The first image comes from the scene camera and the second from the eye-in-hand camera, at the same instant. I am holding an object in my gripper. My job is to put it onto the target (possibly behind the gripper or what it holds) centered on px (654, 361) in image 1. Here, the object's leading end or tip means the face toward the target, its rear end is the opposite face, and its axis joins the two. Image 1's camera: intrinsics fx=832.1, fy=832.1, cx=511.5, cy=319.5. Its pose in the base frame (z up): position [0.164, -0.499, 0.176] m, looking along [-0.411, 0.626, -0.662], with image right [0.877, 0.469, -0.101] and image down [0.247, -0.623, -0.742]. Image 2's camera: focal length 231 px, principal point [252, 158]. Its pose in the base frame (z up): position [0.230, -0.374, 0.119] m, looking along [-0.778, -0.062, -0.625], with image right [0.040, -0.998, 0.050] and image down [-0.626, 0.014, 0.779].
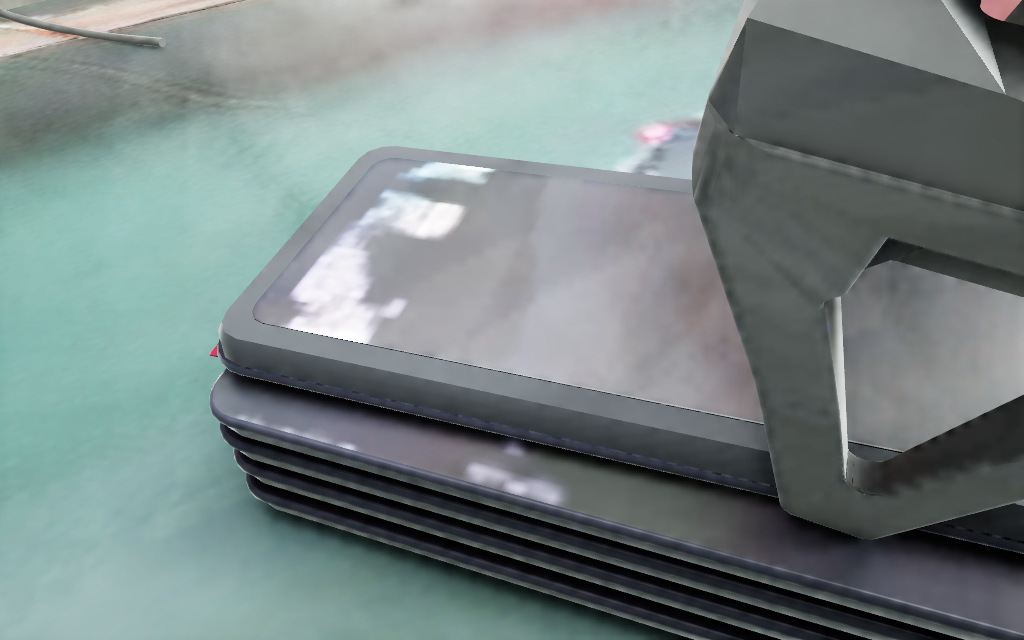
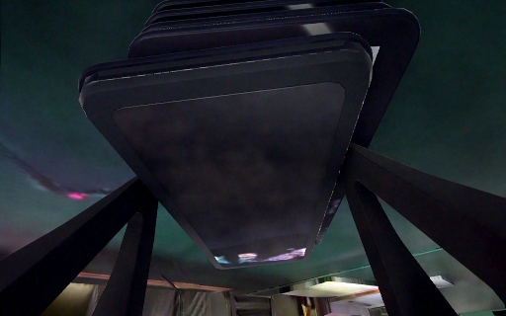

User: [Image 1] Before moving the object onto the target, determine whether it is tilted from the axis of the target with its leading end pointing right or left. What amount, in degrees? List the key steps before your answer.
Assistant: Leading end at [654, 312]
10 mm back along its center line: [655, 274]
If it were straight, that would be at [655, 273]
The difference has a component of 0.1 px right
At about 5.29 px/mm, that's 0.1 / 5.29 = 0.0 mm
Its rear end leans asin(0.0 / 10) = 0° that way
Answer: 0°
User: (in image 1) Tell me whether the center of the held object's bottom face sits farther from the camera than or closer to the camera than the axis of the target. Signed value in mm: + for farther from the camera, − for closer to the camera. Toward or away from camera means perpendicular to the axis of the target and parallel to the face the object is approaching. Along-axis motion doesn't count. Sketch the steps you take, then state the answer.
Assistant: Image 1: leading end at [654, 312], target at [654, 361]
Image 2: leading end at [252, 207], target at [272, 198]
Let g be the gap along the axis, d the offset away from image 1's camera, and s the offset to the right in image 1
s ≈ -0.1 mm
In image 1 it looks 9.8 mm out along the axis: 0.71 g + 0.71 d = 9.8
In image 2 it looks -10.9 mm across the axis (right is positive): -0.98 d - 0.19 s = -10.9
Solving: g = 2.7 mm, d = 11.1 mm
Answer: +11.1
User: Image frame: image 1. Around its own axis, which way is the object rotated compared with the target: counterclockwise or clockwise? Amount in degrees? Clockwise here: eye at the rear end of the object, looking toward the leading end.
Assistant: 2° counterclockwise
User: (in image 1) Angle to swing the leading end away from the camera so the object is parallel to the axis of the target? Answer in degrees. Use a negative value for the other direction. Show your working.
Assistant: If it were straight, the object would be seen about 48° from end-on
It's seen about 47° from end-on
Its rear end leans 48 - 47 = 1° closer to the camera, so its leading end points farther from the camera
Answer: -1
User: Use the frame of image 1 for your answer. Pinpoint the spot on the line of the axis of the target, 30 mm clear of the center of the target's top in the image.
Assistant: [656, 235]
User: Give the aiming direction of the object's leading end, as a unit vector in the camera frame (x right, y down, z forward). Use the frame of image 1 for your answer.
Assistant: [0.10, 0.73, 0.68]
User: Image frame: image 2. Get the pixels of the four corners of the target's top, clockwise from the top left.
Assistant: [108, 36], [441, 5], [320, 246], [224, 253]
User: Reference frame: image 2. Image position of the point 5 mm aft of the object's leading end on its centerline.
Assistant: [253, 216]
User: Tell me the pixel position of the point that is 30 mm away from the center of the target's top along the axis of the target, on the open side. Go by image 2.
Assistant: [279, 260]
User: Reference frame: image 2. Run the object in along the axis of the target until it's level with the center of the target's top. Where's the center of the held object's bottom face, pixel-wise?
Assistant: [252, 203]
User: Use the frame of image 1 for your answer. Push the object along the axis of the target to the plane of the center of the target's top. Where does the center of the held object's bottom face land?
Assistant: [654, 322]
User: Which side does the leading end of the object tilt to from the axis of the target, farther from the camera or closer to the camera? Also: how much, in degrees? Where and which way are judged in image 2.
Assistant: 0°
